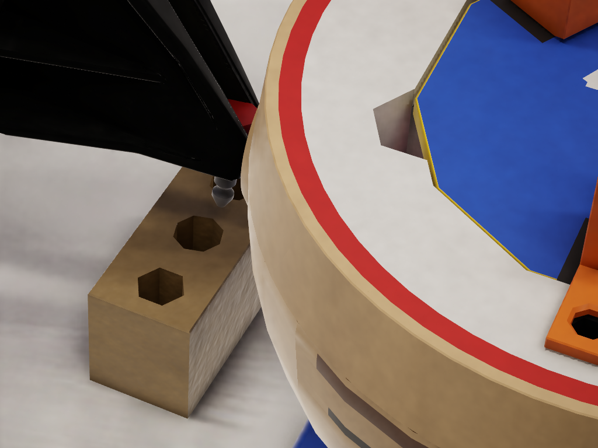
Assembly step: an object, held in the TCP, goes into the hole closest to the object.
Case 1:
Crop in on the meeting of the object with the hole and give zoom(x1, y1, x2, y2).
zoom(120, 40, 350, 270)
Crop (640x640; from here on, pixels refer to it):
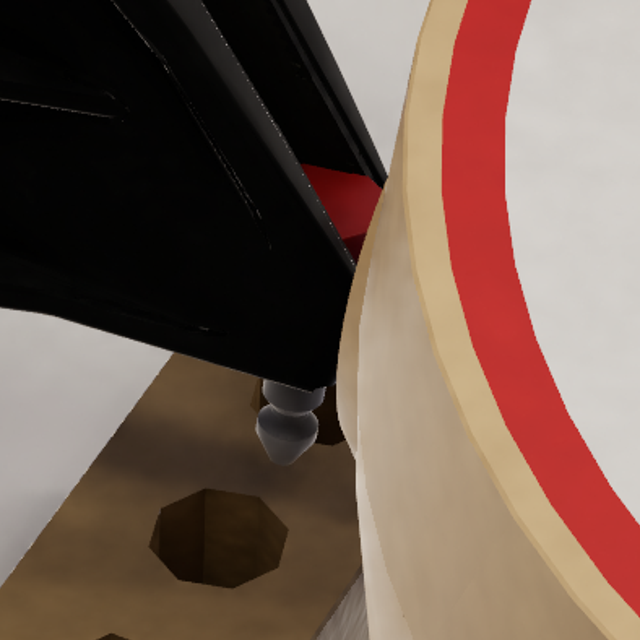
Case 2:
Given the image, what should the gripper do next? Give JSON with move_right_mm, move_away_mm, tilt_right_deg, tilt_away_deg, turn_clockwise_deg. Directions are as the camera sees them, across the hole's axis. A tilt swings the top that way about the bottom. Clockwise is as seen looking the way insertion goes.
{"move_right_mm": -5.9, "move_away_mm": 0.6, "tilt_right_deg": -7, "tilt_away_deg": -8, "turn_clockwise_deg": 0}
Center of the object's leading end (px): (281, 459)
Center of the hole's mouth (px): (218, 538)
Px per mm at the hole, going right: 10.1
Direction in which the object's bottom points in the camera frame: [-0.16, 0.78, 0.60]
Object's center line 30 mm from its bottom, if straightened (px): (289, 235)
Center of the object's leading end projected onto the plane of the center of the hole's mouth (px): (278, 544)
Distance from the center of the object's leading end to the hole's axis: 5.9 mm
